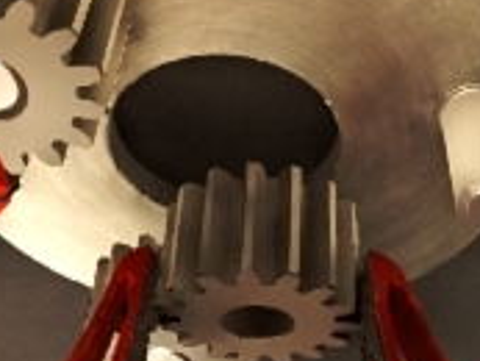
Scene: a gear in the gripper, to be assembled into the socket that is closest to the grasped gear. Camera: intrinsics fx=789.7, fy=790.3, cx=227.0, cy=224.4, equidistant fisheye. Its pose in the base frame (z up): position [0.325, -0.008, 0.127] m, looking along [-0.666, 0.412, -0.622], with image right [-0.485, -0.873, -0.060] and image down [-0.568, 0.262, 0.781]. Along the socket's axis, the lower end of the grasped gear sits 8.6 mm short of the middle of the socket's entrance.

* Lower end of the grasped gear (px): (263, 221)
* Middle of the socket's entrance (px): (223, 146)
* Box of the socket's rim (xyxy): [107, 56, 341, 220]
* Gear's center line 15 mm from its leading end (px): (260, 279)
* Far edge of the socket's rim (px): (221, 220)
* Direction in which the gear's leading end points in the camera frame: [0.07, -0.82, 0.56]
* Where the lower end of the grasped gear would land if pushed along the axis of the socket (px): (264, 191)
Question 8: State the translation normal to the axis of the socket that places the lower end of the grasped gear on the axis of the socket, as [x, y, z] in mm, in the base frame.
[17.0, 1.1, 0.0]
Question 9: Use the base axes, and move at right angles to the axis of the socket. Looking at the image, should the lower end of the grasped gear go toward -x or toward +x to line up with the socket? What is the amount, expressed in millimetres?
17.0 mm +x
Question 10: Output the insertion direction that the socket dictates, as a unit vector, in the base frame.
[0.00, 0.00, -1.00]
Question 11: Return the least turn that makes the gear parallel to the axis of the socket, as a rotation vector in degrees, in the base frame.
[2, 4, 0]
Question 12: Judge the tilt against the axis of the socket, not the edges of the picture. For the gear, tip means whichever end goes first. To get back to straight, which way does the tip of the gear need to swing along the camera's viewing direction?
Away from the camera
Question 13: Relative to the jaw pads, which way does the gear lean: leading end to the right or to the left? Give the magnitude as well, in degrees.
0.1° left
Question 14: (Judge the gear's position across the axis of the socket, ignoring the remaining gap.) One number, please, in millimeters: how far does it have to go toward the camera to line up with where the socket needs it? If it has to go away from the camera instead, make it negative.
+14.1 mm
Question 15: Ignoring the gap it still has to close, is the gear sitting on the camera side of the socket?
No
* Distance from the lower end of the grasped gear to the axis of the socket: 17.0 mm
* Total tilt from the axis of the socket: 4.3°
